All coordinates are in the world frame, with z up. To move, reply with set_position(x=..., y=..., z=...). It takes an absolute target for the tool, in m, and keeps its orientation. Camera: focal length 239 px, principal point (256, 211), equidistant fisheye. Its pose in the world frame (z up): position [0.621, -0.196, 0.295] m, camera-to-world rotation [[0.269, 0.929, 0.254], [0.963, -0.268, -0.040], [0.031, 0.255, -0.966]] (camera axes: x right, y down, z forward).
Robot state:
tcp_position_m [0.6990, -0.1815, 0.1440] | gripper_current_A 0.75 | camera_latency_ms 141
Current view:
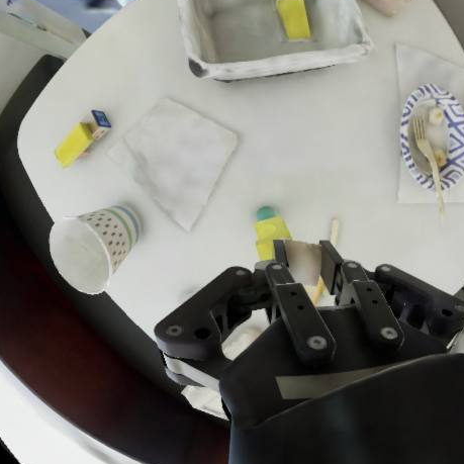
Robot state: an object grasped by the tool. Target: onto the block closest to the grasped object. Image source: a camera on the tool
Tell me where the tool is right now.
[0.6990, -0.1815, 0.1440]

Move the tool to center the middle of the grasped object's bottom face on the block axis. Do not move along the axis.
set_position(x=0.6979, y=-0.1937, z=0.1440)

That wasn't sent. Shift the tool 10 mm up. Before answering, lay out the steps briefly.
Now at [0.6990, -0.1815, 0.1440]
Move by [0.0000, 0.0000, 0.0100]
x: 0.6990 + 0.0000 = 0.6990
y: -0.1815 + 0.0000 = -0.1815
z: 0.1440 + 0.0100 = 0.1540
=> set_position(x=0.6990, y=-0.1815, z=0.1540)
